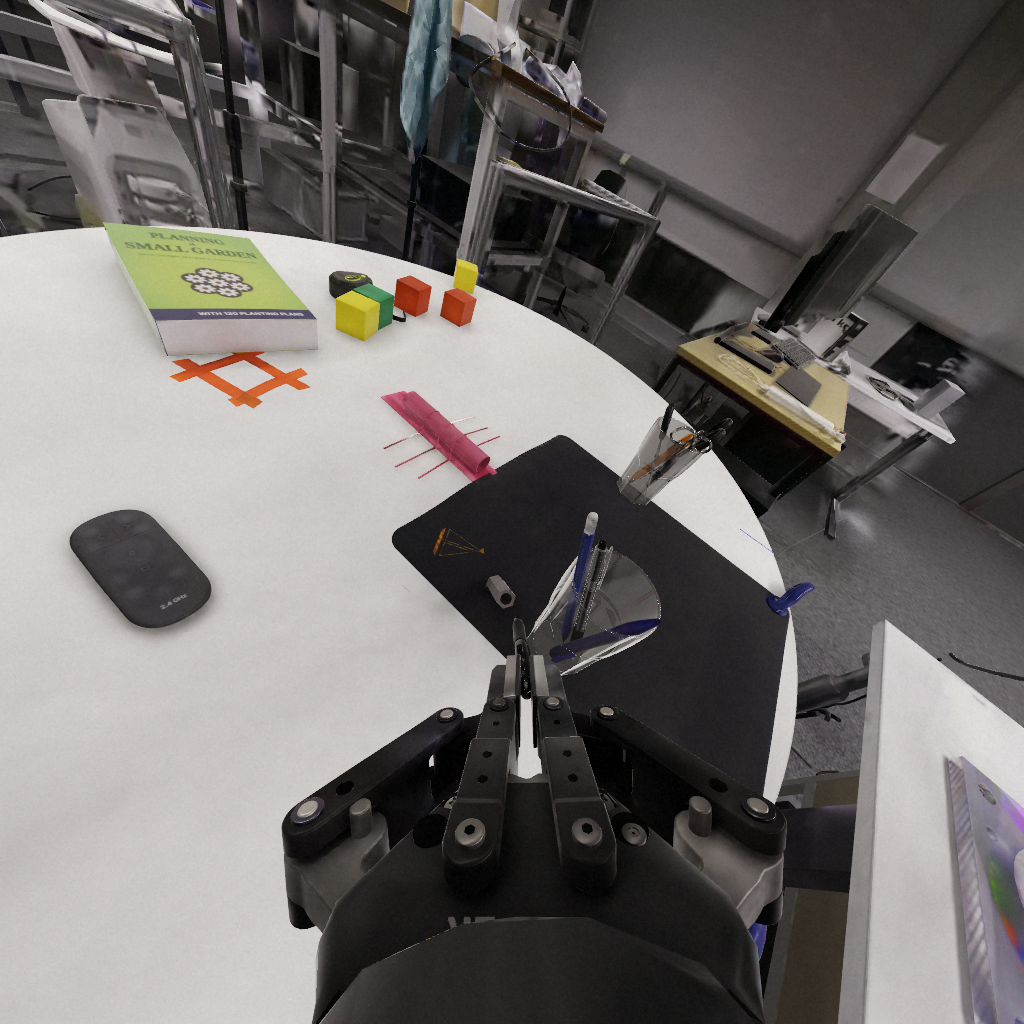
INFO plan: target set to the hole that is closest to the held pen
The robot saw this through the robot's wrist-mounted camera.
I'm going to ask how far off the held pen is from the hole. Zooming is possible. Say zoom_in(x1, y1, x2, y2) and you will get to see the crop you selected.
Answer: zoom_in(460, 560, 560, 660)
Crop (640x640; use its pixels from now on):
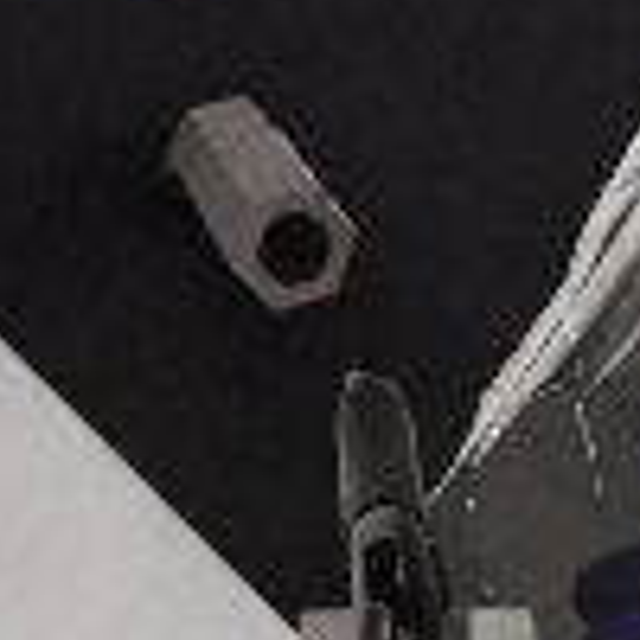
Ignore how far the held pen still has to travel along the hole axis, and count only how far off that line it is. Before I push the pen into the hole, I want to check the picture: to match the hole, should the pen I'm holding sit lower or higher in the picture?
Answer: higher
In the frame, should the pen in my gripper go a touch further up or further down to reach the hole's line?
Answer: up
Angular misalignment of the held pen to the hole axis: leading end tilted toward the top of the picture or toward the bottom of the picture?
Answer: down
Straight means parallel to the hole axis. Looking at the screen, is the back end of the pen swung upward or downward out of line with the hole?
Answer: upward
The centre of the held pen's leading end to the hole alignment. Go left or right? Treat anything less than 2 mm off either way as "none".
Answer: left
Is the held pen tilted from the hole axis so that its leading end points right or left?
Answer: right
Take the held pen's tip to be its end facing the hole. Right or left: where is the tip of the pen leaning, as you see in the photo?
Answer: right
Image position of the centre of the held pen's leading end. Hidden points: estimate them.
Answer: (365, 357)
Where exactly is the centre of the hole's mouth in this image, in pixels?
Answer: (294, 248)
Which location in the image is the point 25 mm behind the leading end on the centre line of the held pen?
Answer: (372, 415)
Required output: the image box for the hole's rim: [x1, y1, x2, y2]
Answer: [257, 211, 331, 285]
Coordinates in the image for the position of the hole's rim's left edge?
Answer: (257, 250)
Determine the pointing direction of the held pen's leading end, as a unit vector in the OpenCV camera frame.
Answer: [-0.02, 0.01, 1.00]
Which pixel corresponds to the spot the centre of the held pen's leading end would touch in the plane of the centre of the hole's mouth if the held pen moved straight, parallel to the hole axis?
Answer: (319, 289)
